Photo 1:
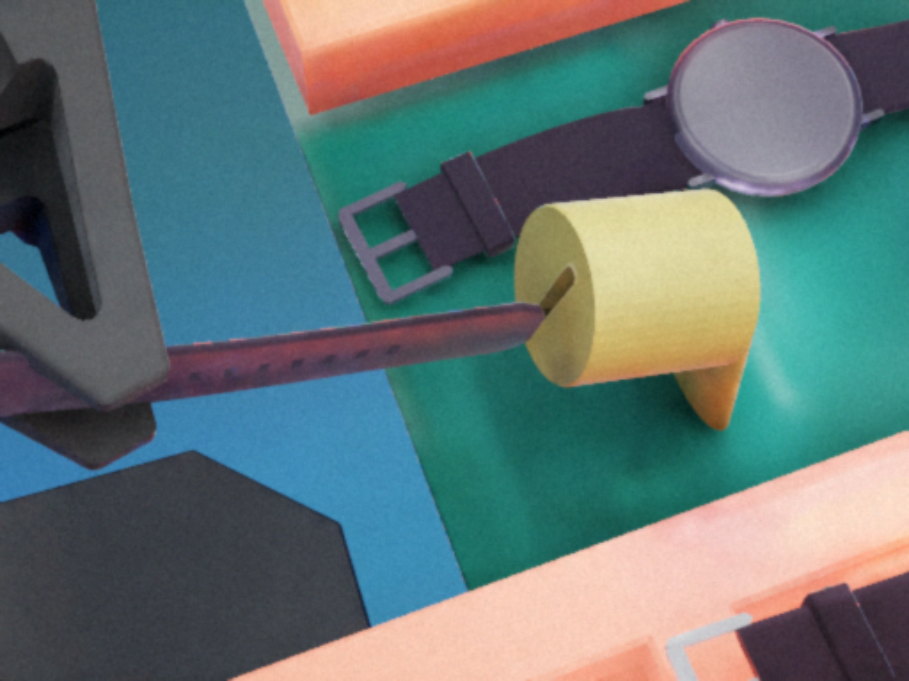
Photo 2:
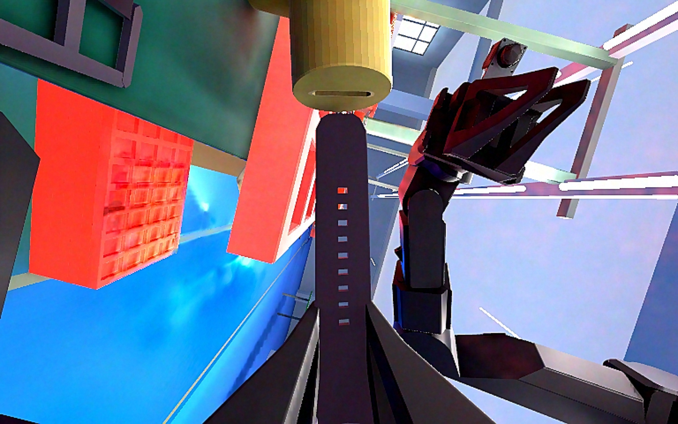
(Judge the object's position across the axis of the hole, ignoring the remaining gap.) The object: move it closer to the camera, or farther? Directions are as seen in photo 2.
Closer
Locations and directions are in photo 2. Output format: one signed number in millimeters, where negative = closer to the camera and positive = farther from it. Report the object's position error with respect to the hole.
5.6
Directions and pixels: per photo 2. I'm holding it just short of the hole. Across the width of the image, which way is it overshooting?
To the left.
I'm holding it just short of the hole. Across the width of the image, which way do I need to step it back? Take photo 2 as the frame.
To the right.
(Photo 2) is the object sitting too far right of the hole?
no
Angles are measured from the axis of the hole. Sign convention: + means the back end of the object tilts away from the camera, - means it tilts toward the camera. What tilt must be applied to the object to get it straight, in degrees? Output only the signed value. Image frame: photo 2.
+2
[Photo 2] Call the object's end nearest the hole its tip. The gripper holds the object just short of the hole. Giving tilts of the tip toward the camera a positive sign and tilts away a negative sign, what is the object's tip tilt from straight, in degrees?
-2°
